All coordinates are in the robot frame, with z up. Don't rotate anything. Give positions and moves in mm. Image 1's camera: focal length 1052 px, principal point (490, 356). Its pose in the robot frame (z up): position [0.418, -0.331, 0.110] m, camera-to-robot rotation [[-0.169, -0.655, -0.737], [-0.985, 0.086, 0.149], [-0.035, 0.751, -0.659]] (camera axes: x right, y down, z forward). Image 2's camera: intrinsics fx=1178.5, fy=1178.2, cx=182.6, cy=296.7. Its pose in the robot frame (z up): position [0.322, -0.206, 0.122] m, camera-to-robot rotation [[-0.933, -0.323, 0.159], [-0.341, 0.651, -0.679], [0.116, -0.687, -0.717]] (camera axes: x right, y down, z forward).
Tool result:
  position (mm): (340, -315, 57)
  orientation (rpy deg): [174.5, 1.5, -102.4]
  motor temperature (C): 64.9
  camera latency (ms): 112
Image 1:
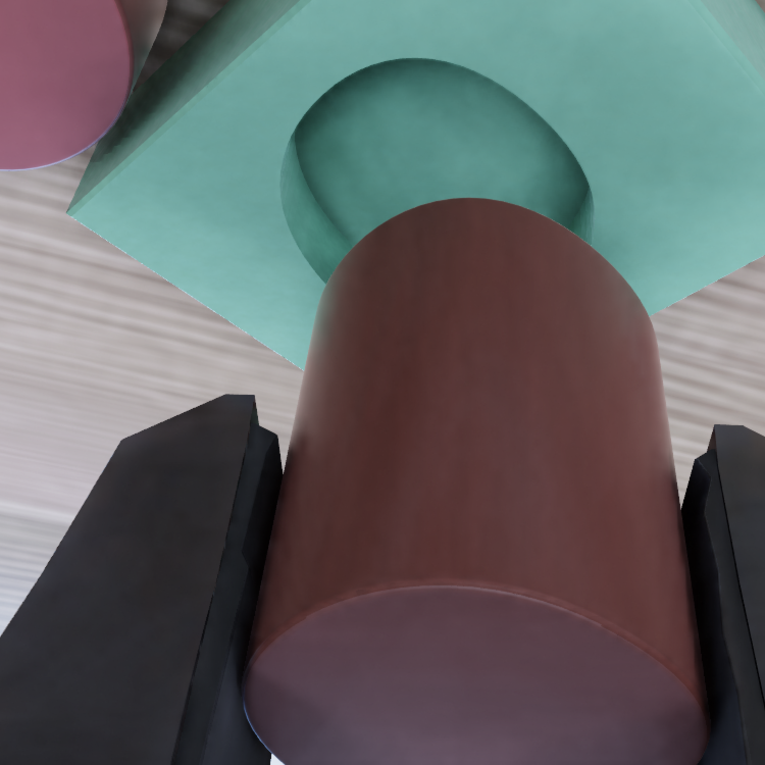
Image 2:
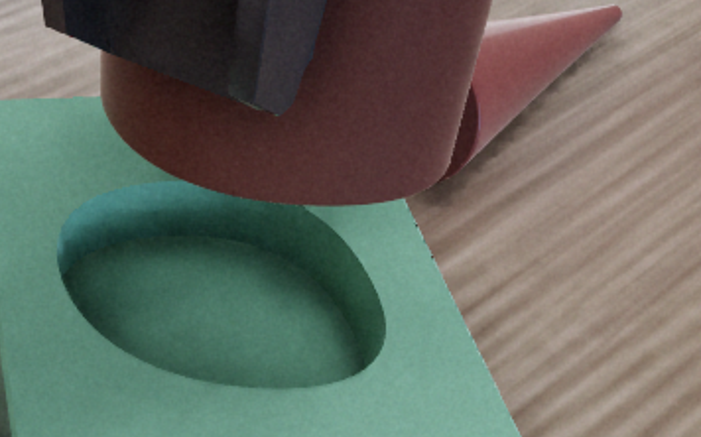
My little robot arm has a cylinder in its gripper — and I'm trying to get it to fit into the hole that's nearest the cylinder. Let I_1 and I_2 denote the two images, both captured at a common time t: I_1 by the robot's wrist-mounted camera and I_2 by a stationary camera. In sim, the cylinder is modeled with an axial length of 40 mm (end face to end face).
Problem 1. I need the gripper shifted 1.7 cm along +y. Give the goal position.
(340, -298, 57)
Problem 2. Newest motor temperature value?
64.9 C
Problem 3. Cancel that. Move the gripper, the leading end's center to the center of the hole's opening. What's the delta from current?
(1, 6, -21)
